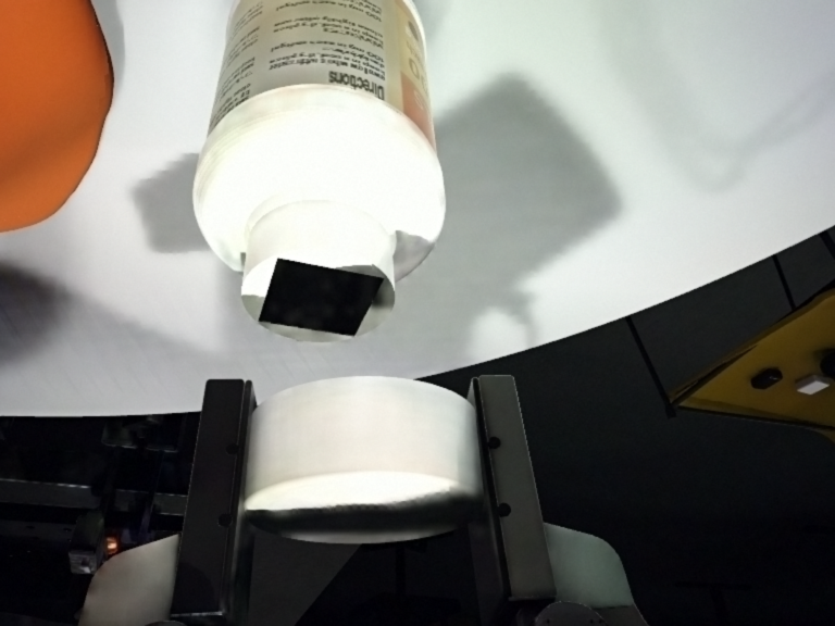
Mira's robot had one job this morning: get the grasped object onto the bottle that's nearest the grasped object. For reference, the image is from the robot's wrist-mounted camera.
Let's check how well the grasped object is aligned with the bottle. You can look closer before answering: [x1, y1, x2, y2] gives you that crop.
[130, 90, 600, 560]
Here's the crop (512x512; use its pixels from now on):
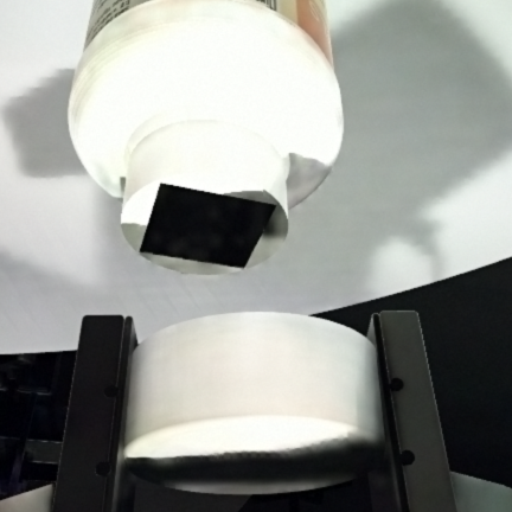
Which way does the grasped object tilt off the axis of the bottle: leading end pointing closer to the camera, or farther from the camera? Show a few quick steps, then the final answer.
If it were straight, the grasped object would be seen about 63° from end-on
It's seen about 68° from end-on
Its tail end leans 68 - 63 = 5° farther from the camera, so its leading end points closer to the camera
Answer: Closer
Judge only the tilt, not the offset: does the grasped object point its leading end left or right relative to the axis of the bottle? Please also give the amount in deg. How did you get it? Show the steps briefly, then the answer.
Leading end at (256, 367)
10 mm back along its center line: (256, 428)
If it were straight, that would be at (257, 426)
The difference has a component of 0.8 px left
At about 6.58 px/mm, that's 0.8 / 6.58 = 0.1 mm
Its tail end leans asin(0.1 / 10) = 1° that way, so its leading end points right
Answer: 1° right
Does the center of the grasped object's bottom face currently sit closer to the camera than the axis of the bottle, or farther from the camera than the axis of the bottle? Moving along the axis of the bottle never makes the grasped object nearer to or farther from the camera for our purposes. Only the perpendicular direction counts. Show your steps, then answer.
Leading end at (256, 367), bottle at (205, 228)
Gap along the axis ≈ 29.7 mm
Pushed straight on, it lands at (253, 222)
Its miss has a component of 7.1 px closer to the camera
Scale that way ≈ 3.32 px/mm
Offset = 7.1 / 3.32 = 2.1 mm
Answer: Closer
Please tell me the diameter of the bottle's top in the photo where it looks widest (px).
168
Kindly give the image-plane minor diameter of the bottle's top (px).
102
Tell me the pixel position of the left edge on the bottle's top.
(120, 227)
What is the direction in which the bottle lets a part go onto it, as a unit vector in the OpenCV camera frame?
[-0.06, -0.80, 0.59]
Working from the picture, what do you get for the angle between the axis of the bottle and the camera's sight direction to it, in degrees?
52
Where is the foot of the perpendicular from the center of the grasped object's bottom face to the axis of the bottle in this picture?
(200, 373)
